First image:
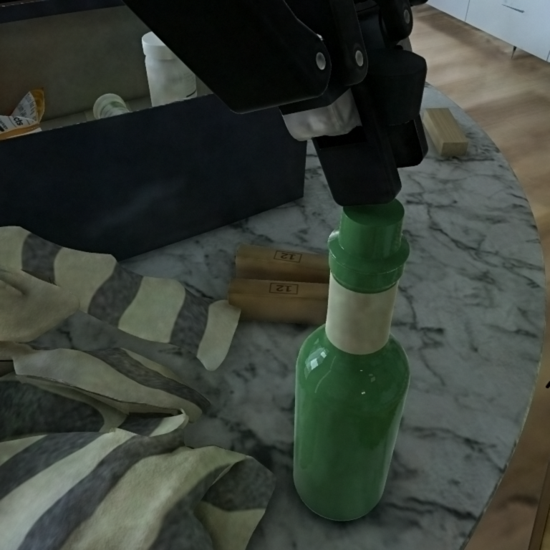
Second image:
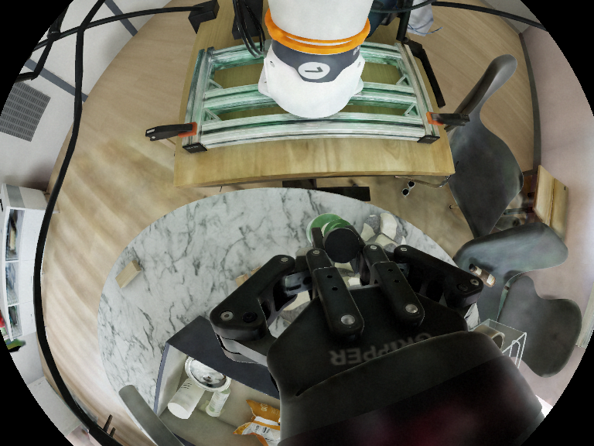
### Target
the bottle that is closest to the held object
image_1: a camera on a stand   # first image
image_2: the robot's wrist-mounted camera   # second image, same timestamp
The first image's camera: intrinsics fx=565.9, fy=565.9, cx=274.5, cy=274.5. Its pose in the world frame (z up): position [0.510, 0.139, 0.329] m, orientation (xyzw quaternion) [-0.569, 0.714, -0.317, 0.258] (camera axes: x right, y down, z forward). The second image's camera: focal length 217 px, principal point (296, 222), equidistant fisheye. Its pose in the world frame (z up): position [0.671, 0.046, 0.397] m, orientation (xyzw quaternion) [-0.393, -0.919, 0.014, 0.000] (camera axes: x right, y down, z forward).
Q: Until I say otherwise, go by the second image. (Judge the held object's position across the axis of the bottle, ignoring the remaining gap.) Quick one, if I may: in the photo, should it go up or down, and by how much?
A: Up, 5 mm
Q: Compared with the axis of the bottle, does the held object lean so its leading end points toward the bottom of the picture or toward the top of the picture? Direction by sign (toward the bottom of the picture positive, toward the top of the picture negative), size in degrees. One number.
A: -1
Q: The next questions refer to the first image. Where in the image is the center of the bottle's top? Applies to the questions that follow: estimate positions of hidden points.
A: (373, 208)
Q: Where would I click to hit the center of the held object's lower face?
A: (382, 109)
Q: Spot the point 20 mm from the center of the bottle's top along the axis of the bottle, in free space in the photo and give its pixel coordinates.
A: (380, 153)
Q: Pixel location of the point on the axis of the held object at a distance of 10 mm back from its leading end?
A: (385, 77)
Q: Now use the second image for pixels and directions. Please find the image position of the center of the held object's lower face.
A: (337, 244)
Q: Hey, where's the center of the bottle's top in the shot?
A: (342, 235)
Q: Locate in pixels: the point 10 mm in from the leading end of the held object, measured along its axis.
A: (340, 245)
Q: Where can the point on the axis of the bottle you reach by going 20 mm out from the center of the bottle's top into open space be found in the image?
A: (348, 236)
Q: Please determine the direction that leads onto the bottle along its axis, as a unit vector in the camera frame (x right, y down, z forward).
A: [0.01, 0.03, 1.00]
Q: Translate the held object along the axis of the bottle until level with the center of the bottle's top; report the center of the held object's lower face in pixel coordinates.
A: (331, 241)
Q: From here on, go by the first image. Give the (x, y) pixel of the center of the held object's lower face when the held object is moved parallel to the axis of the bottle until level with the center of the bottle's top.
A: (371, 190)
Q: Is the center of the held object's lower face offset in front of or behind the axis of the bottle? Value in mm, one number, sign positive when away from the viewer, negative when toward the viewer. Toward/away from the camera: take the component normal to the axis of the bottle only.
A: 11
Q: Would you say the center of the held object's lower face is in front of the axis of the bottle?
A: no
